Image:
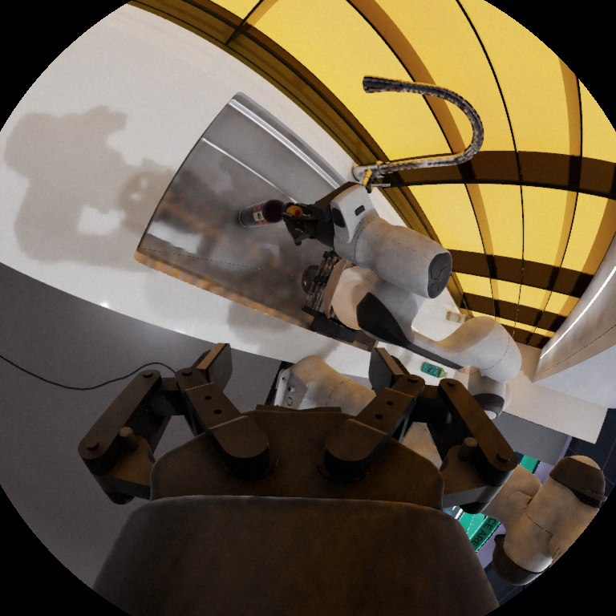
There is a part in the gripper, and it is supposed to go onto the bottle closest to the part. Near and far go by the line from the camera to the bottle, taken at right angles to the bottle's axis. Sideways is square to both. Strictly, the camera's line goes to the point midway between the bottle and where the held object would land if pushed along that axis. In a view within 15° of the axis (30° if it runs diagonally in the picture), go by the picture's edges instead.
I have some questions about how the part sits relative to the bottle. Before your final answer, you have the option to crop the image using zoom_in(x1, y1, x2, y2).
zoom_in(230, 140, 330, 240)
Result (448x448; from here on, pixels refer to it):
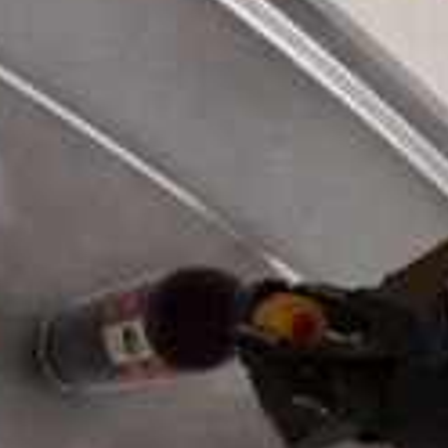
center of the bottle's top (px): (275, 303)
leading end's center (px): (281, 326)
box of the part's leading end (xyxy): [252, 293, 310, 359]
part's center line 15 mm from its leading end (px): (298, 328)
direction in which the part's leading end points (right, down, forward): [-0.57, -0.36, 0.74]

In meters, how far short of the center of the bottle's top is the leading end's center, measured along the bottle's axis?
Unclear from this far: probably 0.0000 to 0.0340 m. A closer look would settle it.
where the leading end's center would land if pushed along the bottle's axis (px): (272, 328)

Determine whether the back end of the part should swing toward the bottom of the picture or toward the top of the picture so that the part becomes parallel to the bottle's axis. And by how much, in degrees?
up, 7 deg
